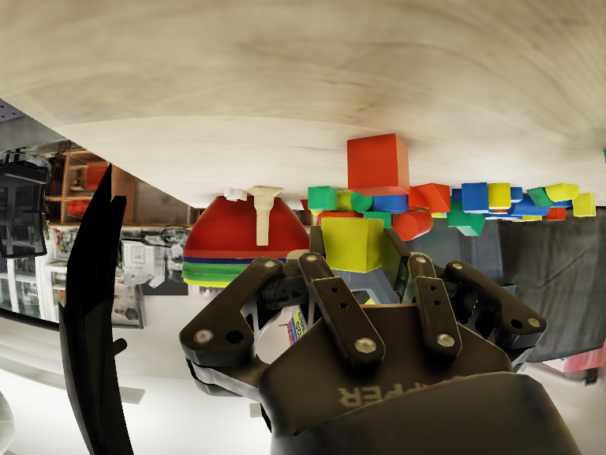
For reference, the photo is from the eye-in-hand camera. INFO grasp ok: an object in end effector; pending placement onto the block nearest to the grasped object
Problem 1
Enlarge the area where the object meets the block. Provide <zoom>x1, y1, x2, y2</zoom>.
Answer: <zoom>290, 140, 470, 320</zoom>
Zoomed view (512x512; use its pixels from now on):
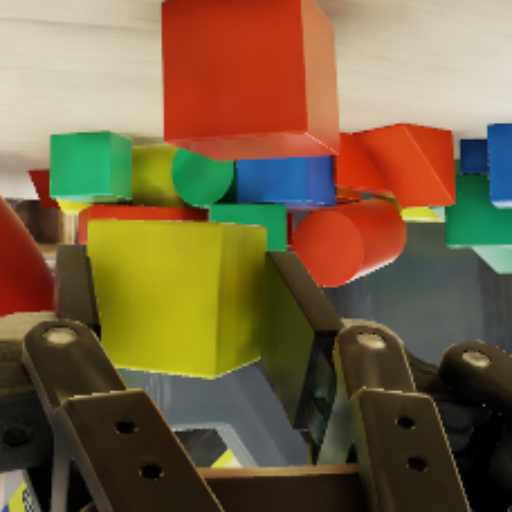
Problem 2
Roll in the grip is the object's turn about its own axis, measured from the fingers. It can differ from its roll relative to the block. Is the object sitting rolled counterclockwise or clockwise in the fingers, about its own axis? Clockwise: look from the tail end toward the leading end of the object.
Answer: Counterclockwise
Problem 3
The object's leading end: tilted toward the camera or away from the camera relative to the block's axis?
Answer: Toward
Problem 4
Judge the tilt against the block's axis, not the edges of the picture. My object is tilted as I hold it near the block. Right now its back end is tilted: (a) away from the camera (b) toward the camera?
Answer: a
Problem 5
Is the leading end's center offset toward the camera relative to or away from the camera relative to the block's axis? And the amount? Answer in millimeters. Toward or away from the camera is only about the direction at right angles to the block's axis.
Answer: Unclear from this view: somewhere between 5.0 mm toward and 8.0 mm away. I'd look again from closer, or from another side.
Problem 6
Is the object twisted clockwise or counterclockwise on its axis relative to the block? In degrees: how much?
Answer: Clockwise, 1°
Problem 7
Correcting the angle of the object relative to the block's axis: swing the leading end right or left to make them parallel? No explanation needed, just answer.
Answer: Left
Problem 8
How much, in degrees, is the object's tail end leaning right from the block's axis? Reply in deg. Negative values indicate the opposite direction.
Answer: -2
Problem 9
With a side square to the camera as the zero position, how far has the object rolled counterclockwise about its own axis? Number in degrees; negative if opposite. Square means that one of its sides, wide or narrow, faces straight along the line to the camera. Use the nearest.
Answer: 23
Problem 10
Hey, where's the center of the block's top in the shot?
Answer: [256, 149]
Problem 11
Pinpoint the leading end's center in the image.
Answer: [181, 222]
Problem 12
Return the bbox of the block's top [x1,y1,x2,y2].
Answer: [161, 133, 341, 162]
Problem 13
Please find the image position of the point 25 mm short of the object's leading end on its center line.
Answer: [177, 342]
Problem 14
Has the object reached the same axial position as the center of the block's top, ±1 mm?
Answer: No
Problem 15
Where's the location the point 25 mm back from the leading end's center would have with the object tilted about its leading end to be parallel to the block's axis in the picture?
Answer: [180, 342]
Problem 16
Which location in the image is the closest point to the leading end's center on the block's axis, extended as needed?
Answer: [257, 221]
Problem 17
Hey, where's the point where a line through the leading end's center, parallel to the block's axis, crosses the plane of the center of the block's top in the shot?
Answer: [181, 152]
